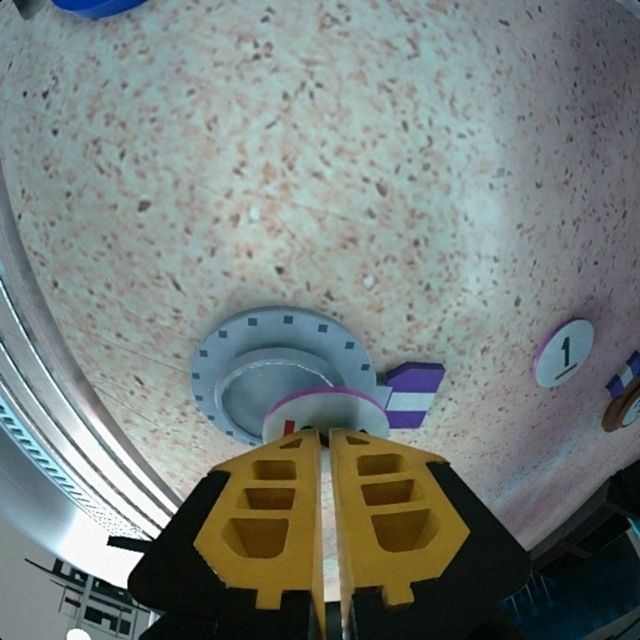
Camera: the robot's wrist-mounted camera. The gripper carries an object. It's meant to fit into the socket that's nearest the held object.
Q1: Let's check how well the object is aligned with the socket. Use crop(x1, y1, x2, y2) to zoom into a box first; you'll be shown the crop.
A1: crop(170, 250, 530, 610)
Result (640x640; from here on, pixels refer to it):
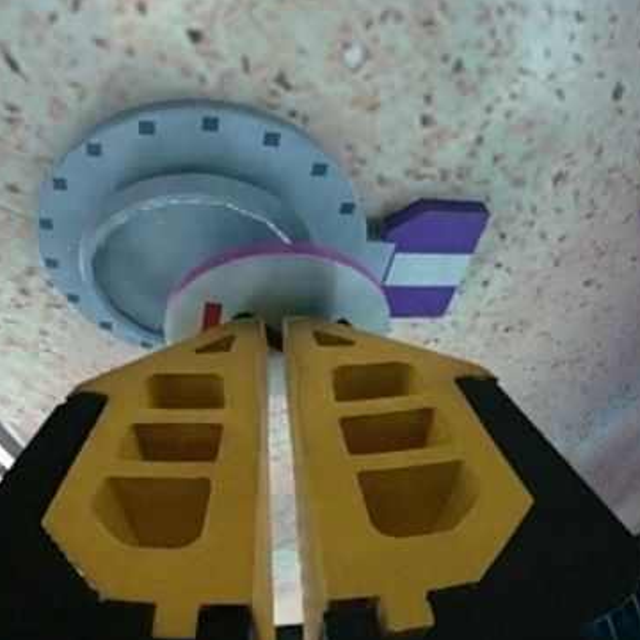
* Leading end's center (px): [276, 322]
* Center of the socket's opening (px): [196, 285]
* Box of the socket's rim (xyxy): [94, 204, 301, 347]
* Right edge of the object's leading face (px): [384, 318]
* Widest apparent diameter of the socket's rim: 207 px
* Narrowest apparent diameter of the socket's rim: 143 px
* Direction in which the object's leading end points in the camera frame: [-0.04, -0.49, 0.87]
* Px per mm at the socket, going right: 4.9
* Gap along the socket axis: 13.1 mm
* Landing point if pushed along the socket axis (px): [272, 272]

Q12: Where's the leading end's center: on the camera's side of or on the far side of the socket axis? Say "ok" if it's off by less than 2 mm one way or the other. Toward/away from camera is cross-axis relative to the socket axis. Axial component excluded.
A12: Camera's side

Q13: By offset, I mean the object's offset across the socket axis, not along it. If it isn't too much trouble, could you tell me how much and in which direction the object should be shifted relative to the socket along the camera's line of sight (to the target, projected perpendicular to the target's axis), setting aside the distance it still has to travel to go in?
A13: 3.5 mm away from the camera

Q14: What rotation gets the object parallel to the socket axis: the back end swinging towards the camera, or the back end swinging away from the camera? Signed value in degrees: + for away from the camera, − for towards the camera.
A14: 0.4
